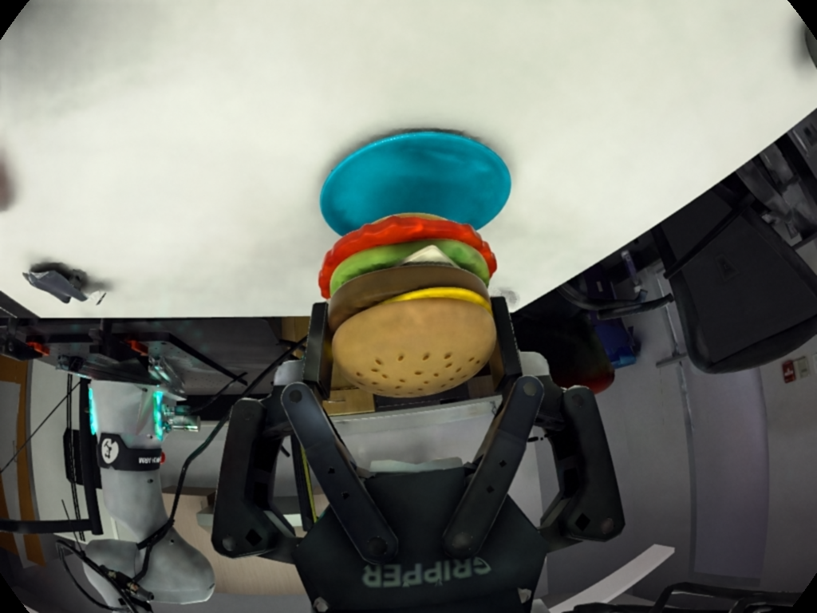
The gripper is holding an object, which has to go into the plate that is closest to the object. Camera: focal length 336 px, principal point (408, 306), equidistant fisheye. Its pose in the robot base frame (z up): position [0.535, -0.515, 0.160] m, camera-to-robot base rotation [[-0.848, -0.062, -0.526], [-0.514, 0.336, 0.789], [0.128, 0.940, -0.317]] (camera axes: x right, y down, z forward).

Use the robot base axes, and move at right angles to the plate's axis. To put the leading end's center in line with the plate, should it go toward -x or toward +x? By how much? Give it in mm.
7.9 mm -x
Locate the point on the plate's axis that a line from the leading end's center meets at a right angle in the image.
(425, 253)
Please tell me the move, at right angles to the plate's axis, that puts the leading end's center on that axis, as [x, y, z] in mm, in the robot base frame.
[-7.9, -5.6, 0.0]
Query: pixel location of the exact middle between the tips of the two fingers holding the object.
(409, 297)
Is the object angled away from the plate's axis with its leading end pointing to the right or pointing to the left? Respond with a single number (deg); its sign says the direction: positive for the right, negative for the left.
-1
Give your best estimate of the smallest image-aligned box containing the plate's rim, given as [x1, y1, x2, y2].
[324, 137, 504, 247]
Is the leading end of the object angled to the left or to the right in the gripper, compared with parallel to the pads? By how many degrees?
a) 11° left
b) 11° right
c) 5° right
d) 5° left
d
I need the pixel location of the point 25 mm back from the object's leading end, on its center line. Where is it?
(411, 300)
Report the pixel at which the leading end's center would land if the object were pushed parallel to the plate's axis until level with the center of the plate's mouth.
(398, 206)
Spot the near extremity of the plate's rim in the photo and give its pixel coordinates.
(408, 137)
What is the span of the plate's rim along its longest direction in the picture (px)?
183
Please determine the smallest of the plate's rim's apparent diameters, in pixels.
107
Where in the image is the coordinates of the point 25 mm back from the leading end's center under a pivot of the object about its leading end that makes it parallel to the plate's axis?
(412, 304)
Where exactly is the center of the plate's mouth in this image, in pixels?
(416, 203)
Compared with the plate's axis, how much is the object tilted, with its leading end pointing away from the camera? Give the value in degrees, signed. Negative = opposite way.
10
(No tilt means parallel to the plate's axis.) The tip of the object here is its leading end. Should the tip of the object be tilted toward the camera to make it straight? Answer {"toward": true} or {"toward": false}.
{"toward": true}
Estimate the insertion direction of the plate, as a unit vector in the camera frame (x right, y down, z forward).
[-0.13, -0.94, 0.32]
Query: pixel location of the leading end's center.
(405, 256)
